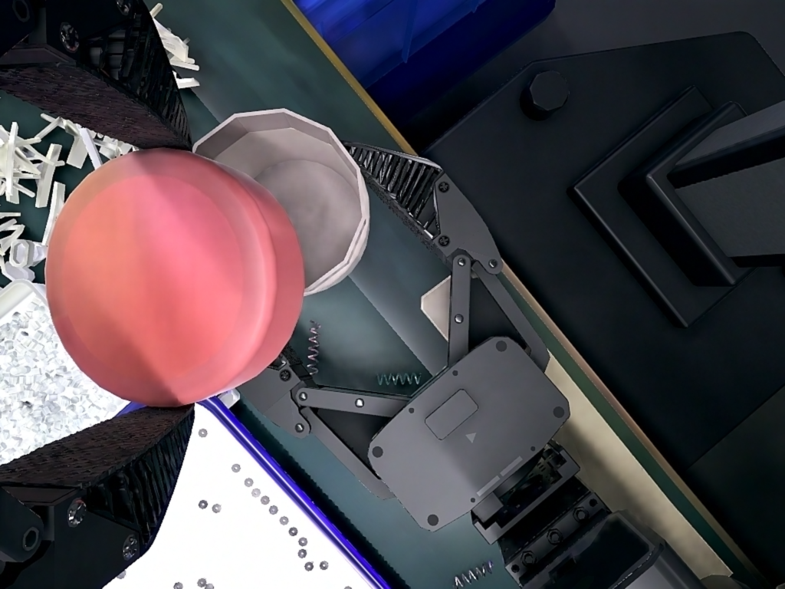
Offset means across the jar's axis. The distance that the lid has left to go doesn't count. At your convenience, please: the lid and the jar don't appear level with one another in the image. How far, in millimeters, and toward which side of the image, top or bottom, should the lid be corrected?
Toward the top, 28.5 mm

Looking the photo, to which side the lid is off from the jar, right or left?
Left

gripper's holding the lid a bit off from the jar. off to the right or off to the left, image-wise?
to the left

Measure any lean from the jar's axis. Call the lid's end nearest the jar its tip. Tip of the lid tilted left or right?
Right

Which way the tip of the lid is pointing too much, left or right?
It points too much to the right.

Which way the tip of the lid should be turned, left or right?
It should be turned to the left.
